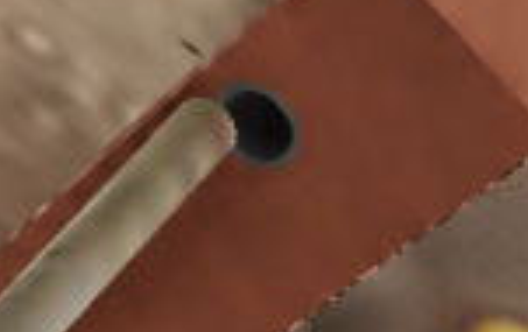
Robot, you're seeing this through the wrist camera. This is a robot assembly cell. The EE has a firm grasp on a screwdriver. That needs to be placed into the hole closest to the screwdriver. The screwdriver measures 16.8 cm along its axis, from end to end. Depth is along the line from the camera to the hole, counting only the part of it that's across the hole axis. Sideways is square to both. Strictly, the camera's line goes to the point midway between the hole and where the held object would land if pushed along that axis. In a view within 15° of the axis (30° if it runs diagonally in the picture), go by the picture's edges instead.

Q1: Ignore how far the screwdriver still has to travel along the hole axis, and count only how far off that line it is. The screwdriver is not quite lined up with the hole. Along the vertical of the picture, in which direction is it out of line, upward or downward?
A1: Upward
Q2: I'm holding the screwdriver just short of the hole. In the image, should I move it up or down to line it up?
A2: down
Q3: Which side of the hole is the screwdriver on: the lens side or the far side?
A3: the far side
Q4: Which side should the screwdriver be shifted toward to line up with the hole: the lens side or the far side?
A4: the lens side
